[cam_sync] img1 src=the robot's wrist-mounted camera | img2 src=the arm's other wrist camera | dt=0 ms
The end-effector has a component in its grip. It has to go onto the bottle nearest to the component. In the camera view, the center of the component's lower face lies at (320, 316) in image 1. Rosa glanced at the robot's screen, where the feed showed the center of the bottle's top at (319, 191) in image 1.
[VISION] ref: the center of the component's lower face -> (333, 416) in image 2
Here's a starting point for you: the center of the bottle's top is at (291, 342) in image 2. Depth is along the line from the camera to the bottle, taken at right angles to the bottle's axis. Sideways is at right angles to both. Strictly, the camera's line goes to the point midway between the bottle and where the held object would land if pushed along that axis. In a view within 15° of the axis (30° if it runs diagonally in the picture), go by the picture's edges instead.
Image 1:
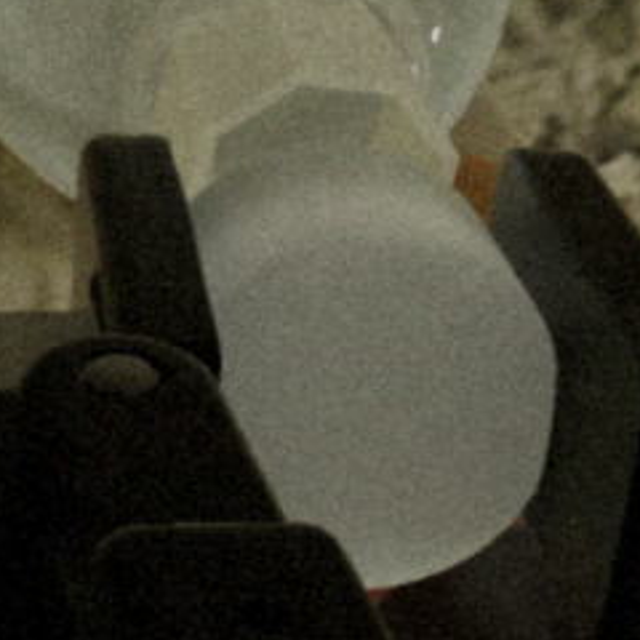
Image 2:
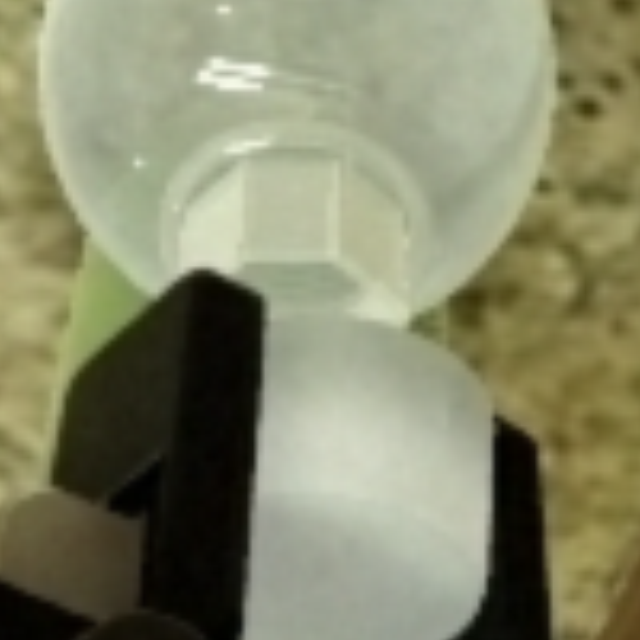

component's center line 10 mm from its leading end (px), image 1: (344, 369)
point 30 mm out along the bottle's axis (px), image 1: (414, 412)
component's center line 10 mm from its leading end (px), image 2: (325, 508)
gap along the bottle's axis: 13 mm
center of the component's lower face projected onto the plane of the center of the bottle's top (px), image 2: (334, 330)
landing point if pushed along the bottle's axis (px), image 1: (286, 230)

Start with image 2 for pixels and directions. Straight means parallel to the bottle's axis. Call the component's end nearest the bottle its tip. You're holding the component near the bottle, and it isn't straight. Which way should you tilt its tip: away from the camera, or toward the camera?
away

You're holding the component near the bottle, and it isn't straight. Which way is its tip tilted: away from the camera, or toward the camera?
toward

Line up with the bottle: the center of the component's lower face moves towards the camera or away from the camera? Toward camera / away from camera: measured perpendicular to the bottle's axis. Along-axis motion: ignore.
away

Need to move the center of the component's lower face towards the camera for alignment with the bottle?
no

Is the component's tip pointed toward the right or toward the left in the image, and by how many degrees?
Toward the right, 3°

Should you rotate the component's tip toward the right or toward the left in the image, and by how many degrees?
Toward the left, 3°

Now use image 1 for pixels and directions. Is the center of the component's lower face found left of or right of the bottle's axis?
left
